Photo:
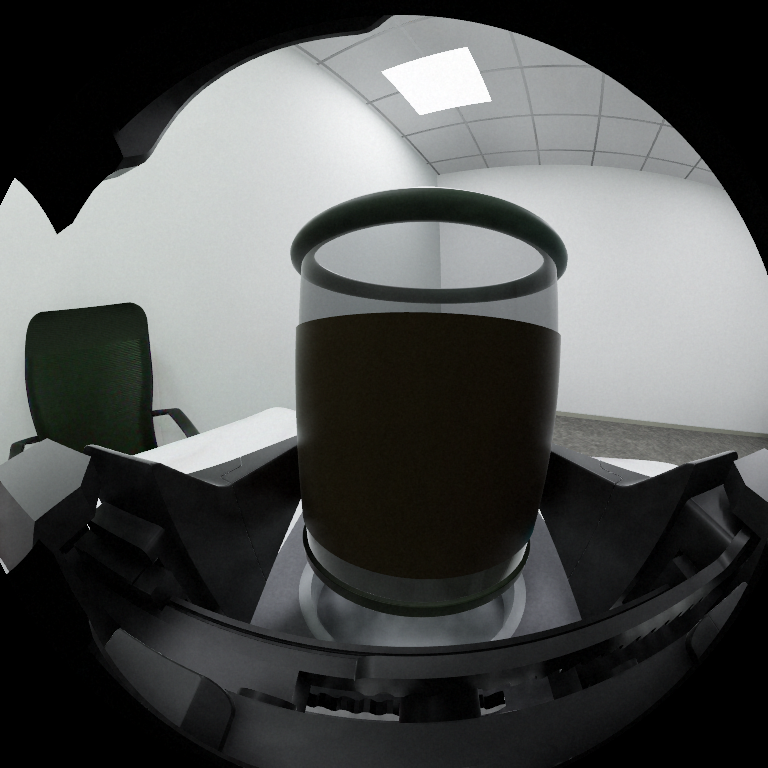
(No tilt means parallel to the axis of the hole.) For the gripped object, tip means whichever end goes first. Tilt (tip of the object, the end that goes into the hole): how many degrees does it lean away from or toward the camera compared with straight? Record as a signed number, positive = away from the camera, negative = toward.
-8°
